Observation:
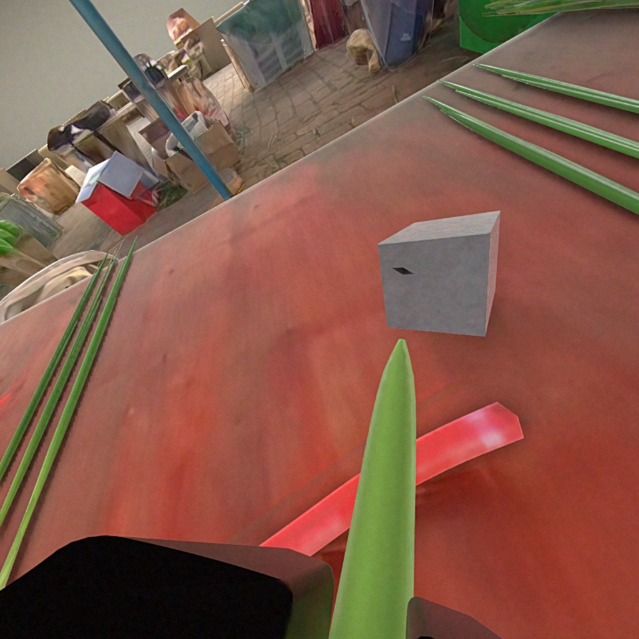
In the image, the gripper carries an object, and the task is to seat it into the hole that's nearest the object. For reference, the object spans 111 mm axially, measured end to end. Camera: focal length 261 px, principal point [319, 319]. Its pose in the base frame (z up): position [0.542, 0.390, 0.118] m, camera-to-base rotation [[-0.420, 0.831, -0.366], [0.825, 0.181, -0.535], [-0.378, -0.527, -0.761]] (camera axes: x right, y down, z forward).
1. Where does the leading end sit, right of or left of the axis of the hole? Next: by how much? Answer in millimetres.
9.5 mm right
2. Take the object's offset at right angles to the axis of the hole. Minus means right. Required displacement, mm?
9.5 mm
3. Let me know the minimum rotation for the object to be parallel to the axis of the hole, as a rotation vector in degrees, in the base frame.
[8, 0, -13]
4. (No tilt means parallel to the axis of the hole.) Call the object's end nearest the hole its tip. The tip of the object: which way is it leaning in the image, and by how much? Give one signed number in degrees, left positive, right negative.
15°
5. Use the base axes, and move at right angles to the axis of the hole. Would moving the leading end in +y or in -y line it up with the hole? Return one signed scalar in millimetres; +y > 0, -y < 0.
-8.7
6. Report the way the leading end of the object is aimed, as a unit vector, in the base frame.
[-0.82, -0.27, -0.50]
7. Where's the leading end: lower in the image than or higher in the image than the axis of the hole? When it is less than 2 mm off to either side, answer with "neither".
Lower
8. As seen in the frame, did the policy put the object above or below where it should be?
Below
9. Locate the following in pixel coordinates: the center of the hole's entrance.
[402, 270]
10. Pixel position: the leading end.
[402, 338]
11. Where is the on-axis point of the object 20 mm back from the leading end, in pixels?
[395, 402]
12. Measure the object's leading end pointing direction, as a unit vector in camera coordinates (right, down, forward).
[0.32, -0.47, 0.83]
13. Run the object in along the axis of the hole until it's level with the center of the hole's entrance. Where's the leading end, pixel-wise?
[430, 296]
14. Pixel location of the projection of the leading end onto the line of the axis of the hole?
[366, 304]
